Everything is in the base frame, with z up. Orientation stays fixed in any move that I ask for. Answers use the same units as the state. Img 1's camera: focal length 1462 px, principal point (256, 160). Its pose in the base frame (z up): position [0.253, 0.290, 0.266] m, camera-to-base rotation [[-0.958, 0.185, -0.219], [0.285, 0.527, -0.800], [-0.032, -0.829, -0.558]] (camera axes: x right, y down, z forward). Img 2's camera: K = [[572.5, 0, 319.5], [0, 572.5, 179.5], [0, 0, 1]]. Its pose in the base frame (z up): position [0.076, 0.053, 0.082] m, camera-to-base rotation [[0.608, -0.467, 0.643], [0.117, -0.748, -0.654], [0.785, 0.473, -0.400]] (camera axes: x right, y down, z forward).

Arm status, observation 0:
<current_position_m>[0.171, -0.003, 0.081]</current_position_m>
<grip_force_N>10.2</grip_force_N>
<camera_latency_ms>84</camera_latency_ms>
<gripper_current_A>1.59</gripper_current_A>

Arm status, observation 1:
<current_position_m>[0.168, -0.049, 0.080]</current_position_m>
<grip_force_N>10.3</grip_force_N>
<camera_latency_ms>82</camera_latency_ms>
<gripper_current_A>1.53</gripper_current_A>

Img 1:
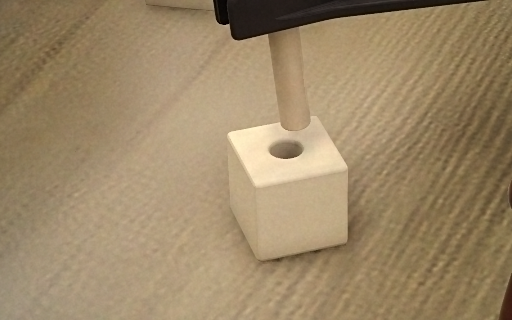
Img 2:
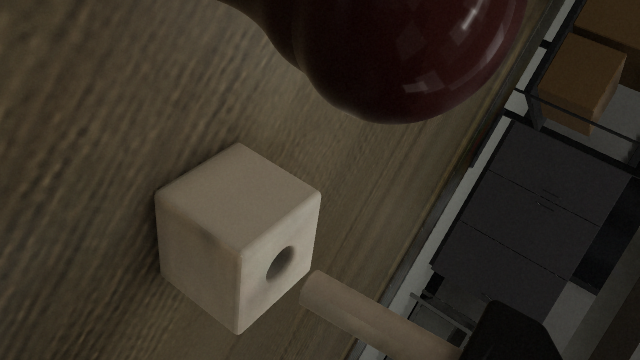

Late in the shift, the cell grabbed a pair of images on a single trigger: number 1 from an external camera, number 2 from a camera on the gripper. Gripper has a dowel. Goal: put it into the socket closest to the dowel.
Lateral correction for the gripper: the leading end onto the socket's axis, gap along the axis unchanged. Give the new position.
[0.170, -0.052, 0.080]
